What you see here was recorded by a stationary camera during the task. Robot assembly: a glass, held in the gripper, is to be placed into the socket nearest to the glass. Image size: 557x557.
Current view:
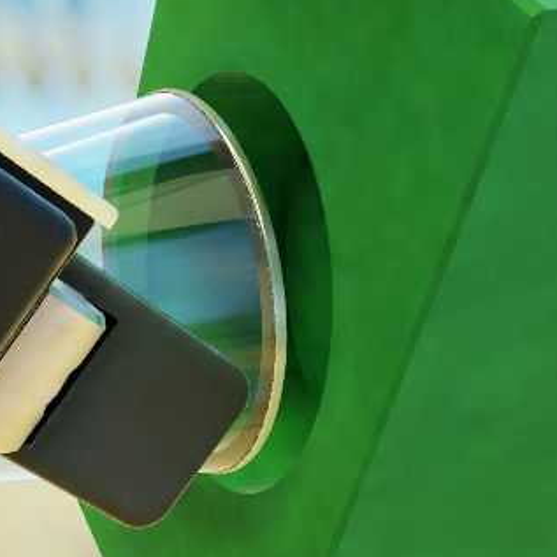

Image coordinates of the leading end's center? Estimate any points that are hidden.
(189, 283)
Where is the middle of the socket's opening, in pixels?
(226, 285)
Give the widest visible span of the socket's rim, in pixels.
423
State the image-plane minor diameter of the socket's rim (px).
184
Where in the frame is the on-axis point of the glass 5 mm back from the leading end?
(154, 289)
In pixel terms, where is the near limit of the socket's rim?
(332, 278)
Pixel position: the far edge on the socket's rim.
(147, 290)
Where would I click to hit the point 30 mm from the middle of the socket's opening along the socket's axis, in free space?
(3, 299)
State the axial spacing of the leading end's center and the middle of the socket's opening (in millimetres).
4.7
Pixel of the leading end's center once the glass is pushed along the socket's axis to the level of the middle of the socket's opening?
(223, 281)
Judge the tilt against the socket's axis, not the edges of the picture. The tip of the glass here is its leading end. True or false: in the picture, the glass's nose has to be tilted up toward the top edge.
False
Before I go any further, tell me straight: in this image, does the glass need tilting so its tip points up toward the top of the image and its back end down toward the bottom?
No
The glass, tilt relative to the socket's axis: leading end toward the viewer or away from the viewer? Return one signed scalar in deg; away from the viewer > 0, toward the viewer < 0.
+1
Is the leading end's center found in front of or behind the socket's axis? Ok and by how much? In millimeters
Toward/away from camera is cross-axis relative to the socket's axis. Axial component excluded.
1.0 mm behind
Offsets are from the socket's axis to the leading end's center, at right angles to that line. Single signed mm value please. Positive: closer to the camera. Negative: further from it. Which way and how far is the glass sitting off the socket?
-1.0
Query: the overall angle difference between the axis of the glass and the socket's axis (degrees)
6
